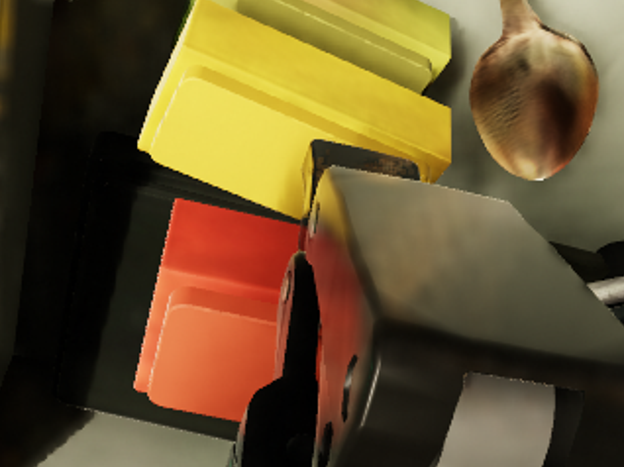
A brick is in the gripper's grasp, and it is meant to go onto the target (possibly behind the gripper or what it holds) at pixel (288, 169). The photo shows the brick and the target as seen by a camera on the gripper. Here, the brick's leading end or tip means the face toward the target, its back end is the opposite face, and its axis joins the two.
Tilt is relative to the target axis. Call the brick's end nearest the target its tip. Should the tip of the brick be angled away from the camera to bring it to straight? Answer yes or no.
no

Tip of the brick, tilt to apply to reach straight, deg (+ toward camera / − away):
7°

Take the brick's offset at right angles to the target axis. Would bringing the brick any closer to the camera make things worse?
Yes

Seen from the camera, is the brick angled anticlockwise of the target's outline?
Yes

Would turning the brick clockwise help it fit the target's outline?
Yes.

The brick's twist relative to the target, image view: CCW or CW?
CCW

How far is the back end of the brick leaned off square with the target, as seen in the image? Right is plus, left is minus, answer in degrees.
3°

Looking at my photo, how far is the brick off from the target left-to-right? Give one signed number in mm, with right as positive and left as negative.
+11 mm
